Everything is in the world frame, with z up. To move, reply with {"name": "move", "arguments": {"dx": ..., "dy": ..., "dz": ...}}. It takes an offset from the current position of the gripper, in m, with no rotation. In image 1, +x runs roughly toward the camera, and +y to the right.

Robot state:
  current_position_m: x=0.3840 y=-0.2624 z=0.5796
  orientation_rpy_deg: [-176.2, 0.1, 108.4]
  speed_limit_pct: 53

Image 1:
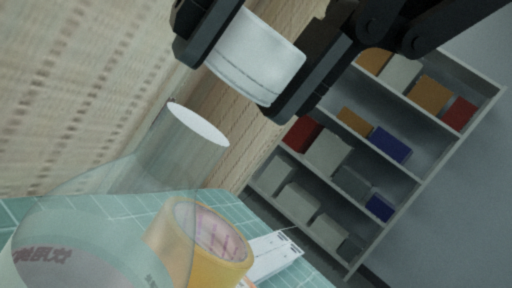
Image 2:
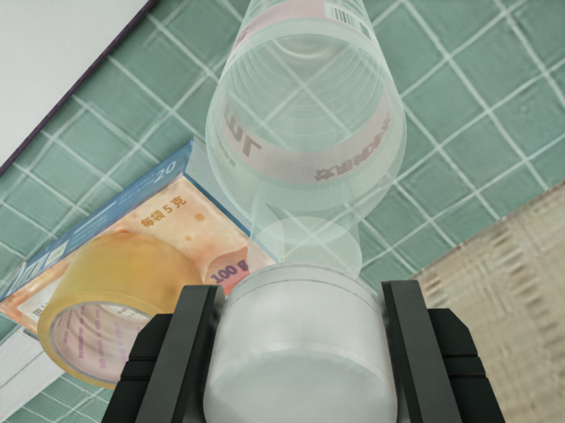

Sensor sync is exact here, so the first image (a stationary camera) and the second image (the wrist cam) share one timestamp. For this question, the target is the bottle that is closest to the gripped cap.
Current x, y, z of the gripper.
x=0.3840 y=-0.2624 z=0.5796
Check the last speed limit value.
53%
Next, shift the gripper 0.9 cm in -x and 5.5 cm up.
{"name": "move", "arguments": {"dx": -0.0090, "dy": 0.0000, "dz": 0.0550}}
